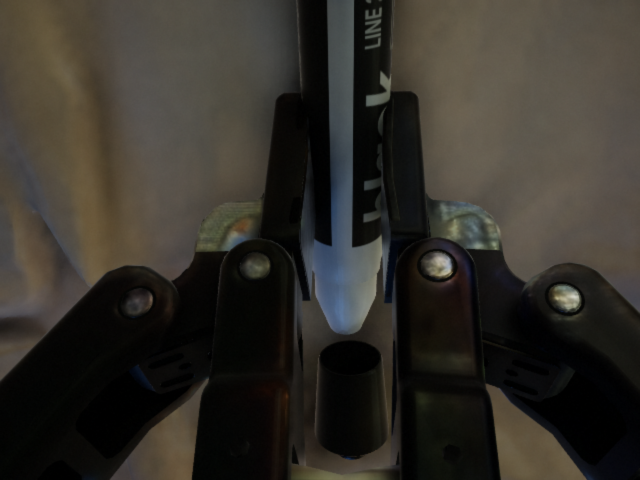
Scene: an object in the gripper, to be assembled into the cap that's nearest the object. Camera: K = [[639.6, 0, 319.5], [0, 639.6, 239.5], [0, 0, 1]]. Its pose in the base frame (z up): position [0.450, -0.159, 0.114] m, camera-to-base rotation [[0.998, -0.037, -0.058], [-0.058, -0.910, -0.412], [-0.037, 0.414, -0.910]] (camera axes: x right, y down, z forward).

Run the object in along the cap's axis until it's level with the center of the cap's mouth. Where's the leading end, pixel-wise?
[346, 351]
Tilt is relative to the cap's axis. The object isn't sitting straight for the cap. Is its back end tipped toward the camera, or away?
Toward
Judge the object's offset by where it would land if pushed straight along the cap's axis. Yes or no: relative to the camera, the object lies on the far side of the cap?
Yes
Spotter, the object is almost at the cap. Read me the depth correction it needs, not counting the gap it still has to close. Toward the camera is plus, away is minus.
+2.8 mm
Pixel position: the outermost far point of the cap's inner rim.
[349, 340]
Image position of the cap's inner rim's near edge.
[350, 375]
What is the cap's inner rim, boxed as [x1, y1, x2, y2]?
[320, 341, 379, 374]
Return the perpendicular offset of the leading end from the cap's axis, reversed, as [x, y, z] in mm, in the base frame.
[1.0, 0.0, 2.8]
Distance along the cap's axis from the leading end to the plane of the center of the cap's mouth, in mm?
8.0 mm
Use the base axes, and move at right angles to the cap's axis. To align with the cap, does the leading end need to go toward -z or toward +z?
+z
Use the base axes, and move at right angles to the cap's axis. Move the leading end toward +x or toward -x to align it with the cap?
+x
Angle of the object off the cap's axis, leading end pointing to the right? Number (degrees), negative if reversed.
-1.0
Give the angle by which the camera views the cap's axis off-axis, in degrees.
55.7
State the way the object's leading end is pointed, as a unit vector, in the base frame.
[-0.04, -0.98, -0.17]
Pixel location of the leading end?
[345, 323]
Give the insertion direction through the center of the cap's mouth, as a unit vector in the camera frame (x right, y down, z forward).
[0.04, 0.91, 0.40]
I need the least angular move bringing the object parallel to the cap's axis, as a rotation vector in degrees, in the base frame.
[-10, 0, 1]
